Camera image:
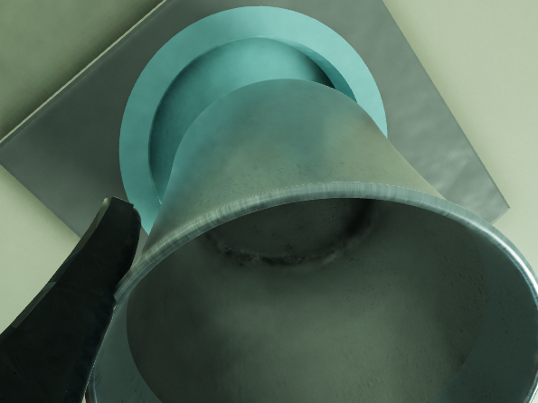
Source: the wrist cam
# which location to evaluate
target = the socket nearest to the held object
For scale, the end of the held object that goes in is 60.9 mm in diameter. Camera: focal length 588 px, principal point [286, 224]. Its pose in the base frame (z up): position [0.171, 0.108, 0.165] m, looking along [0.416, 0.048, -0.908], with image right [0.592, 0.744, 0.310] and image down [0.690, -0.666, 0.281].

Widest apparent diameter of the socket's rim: 225 px
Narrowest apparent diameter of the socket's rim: 213 px

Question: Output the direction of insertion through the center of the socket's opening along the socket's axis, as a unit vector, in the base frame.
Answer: [0.00, 0.00, -1.00]

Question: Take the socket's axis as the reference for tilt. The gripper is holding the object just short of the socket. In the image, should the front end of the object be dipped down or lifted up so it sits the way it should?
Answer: down

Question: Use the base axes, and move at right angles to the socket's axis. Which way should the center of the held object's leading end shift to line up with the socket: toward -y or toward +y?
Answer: +y

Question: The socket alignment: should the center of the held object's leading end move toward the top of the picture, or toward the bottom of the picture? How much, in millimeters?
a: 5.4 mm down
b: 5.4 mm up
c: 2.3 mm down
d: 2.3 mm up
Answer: b
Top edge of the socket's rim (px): [261, 35]
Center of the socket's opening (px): [262, 153]
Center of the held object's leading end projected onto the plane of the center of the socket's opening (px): [269, 171]
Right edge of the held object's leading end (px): [380, 181]

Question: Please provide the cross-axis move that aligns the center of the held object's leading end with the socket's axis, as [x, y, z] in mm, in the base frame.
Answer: [-5.5, 1.8, 0.0]
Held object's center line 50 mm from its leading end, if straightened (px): [355, 231]

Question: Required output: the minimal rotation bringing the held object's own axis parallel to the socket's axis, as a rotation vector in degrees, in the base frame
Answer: [-18, -4, 0]
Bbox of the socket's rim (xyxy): [148, 36, 364, 259]
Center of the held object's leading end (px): [281, 179]
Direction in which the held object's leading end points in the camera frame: [-0.10, -0.52, 0.85]
